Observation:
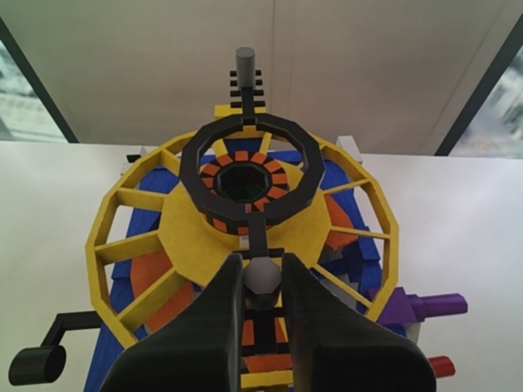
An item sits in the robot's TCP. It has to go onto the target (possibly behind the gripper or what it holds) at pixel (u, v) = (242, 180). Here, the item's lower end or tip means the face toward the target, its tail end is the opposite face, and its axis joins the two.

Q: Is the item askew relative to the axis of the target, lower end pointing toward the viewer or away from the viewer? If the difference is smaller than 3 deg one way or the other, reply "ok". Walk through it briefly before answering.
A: If it were straight, the item would be seen about 46° from end-on
It's seen about 42° from end-on
Its tail end leans 46 - 42 = 4° toward the viewer, so its lower end points away from the viewer
Final answer: Away
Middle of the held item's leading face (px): (252, 167)
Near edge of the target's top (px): (244, 218)
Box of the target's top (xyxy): [196, 150, 288, 217]
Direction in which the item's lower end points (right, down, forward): [-0.01, 0.58, 0.81]
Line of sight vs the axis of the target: 44 deg
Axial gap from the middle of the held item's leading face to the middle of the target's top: 13.9 mm
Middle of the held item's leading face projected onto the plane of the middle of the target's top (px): (252, 182)
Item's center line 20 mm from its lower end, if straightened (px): (251, 141)
